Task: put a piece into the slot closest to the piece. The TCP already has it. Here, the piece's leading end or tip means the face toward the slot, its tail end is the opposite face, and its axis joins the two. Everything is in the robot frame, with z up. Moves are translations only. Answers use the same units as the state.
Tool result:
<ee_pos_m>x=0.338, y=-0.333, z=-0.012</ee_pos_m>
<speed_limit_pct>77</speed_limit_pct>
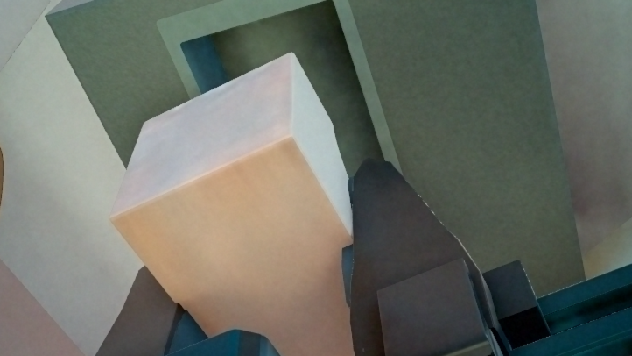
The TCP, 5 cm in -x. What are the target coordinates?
x=0.288, y=-0.333, z=-0.012
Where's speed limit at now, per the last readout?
77%
